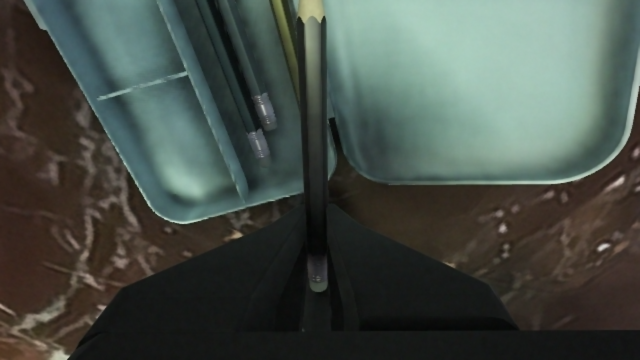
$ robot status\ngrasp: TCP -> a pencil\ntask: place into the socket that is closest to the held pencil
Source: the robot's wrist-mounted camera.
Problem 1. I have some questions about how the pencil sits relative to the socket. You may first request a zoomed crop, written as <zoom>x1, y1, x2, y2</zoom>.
<zoom>260, 220, 380, 340</zoom>
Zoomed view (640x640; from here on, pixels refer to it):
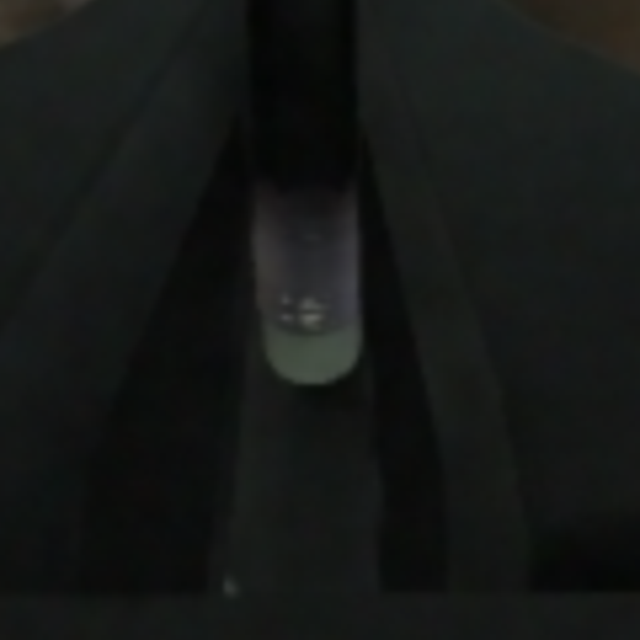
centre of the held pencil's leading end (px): (312, 354)
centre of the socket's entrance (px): (345, 356)
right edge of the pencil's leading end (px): (359, 346)
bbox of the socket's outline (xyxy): [276, 305, 413, 411]
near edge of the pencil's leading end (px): (322, 390)
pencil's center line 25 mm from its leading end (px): (305, 75)
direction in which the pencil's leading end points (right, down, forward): [0.02, 0.89, 0.45]
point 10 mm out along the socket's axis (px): (315, 255)
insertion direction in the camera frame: [0.22, 0.88, 0.43]
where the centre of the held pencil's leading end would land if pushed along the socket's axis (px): (322, 385)
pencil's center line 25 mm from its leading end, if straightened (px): (229, 81)

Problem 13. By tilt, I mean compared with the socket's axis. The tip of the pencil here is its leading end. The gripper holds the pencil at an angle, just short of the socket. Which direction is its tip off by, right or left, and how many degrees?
Left, 11 degrees

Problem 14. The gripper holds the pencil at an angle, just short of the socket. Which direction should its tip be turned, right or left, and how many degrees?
Right, 11 degrees

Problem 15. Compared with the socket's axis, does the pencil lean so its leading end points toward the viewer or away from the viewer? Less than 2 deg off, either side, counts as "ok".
away

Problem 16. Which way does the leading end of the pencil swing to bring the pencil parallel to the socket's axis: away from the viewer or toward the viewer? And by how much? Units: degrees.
toward, 3 deg

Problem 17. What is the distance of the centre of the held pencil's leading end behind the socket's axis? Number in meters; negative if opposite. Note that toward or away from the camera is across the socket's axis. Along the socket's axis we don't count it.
-0.0021
